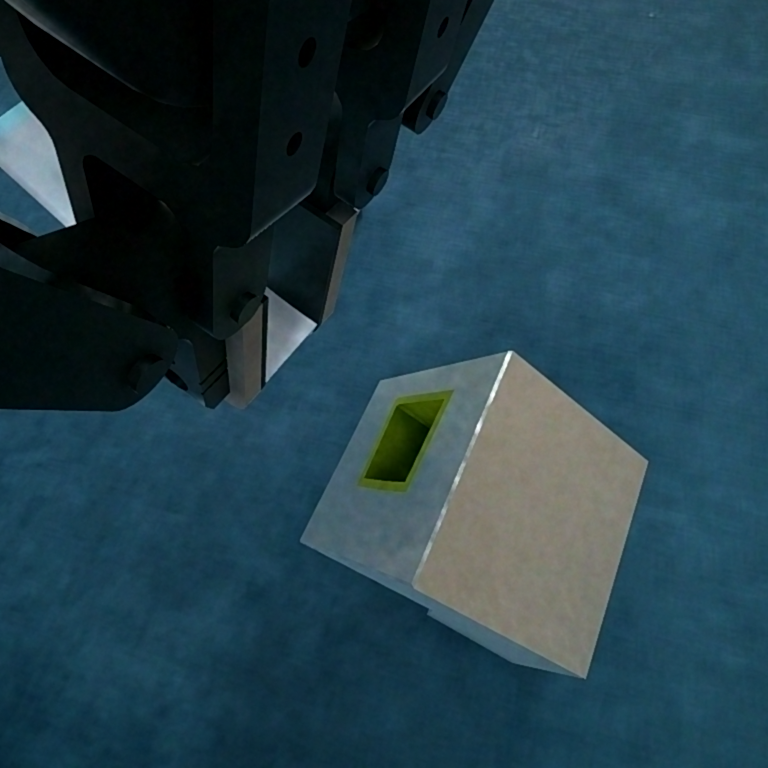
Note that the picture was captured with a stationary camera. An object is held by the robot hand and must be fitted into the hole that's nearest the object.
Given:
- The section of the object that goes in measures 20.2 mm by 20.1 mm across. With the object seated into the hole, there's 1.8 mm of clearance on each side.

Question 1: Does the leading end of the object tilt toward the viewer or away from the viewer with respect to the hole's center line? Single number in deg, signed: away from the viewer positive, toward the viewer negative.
-6

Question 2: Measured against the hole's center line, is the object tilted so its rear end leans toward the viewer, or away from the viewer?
Away

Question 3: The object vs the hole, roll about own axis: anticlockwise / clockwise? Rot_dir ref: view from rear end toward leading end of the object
Clockwise

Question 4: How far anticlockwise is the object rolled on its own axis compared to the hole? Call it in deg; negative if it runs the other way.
-10

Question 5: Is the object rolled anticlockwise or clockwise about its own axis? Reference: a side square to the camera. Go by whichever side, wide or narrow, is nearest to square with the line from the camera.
Anticlockwise

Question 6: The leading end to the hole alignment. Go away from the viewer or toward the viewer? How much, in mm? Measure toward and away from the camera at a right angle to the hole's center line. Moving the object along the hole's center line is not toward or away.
0 mm
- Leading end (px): [284, 364]
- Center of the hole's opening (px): [400, 440]
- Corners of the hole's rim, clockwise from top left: [397, 404], [445, 397], [406, 483], [361, 478]
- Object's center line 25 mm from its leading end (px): [202, 288]
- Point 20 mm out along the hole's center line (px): [340, 400]
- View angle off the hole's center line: 64 degrees
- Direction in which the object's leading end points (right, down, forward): [0.69, 0.67, 0.26]
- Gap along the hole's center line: 36 mm
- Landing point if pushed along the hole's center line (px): [400, 440]
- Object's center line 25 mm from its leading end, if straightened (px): [190, 302]
